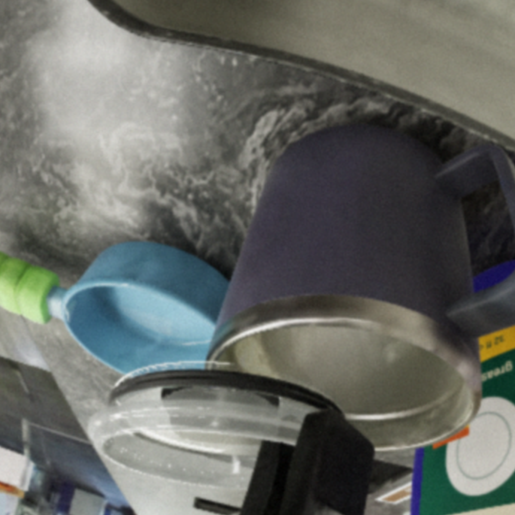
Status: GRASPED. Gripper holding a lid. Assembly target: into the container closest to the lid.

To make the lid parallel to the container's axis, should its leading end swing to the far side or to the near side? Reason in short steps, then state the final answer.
If it were straight, the lid would be seen about 68° from end-on
It's seen about 71° from end-on
Its tail end leans 71 - 68 = 3° to the far side, so its leading end points to the near side
So: far side
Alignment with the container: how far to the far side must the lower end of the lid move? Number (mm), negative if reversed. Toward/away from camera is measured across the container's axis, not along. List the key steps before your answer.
Leading end at [226, 411], container at [340, 404]
Gap along the axis ≈ 5.9 mm
Pushed straight in, it lands at [230, 396]
Its miss has a component of 13.2 px to the far side
Scale that way ≈ 1.28 px/mm
Offset = 13.2 / 1.28 = 10.3 mm
So: -10.3
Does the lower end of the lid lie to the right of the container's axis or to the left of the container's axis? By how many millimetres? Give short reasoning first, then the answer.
Leading end at [226, 411], container at [340, 404]
Gap along the axis ≈ 5.9 mm
Pushed straight in, it lands at [230, 396]
Its miss has a component of 109.3 px left
Scale that way ≈ 3.03 px/mm
Offset = 109.3 / 3.03 = 36.1 mm
So: left, 36.1 mm
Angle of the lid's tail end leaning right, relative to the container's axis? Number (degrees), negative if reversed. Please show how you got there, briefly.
Leading end at [226, 411]
10 mm back along its center line: [224, 440]
If it were straight, that would be at [220, 439]
The difference has a component of 4.1 px right
At about 3.02 px/mm, that's 4.1 / 3.02 = 1.4 mm
Its tail end leans asin(1.4 / 10) = 8° that way, so its leading end points left
So: 8
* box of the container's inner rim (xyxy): [213, 327, 471, 450]
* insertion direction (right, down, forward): [0.18, -0.86, 0.49]
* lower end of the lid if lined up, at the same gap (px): [338, 421]
